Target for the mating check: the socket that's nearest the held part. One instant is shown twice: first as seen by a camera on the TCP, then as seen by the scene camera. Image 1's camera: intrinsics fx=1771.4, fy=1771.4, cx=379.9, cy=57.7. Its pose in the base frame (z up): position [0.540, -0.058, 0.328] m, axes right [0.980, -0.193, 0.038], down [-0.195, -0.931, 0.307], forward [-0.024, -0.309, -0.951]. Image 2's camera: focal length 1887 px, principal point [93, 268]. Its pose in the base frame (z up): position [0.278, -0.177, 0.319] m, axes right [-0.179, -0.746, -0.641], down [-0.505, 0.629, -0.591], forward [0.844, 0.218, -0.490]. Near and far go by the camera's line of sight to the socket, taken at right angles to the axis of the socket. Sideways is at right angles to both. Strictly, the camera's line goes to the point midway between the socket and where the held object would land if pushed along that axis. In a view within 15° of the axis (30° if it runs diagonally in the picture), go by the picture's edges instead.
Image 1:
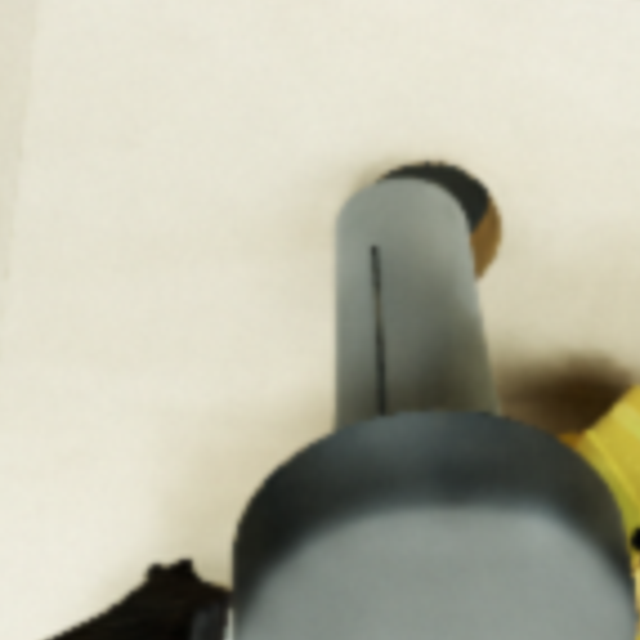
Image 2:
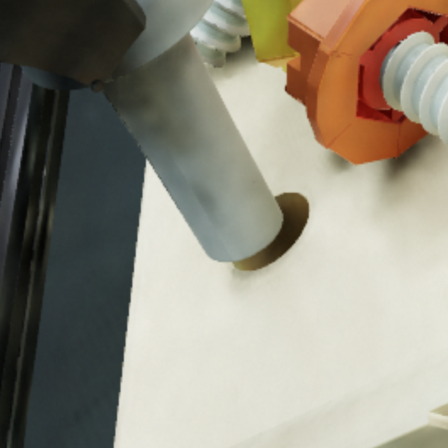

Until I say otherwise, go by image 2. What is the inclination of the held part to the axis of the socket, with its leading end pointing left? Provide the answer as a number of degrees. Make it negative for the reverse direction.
+12
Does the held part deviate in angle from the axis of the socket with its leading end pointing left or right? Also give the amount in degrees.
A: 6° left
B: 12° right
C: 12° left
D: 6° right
C
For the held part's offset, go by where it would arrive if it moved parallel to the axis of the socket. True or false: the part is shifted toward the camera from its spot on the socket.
True
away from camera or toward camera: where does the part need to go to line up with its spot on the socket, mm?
away from camera, 2.1 mm
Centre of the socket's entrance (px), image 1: [426, 231]
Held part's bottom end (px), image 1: [400, 230]
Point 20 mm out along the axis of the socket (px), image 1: [439, 314]
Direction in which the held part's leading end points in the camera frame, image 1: [-0.04, -0.52, 0.86]
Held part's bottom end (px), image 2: [243, 232]
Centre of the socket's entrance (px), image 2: [269, 231]
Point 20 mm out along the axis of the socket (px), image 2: [194, 155]
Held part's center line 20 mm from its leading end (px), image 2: [191, 142]
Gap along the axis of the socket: 0.0045 m
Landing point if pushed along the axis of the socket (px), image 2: [260, 249]
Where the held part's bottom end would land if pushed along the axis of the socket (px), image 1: [398, 213]
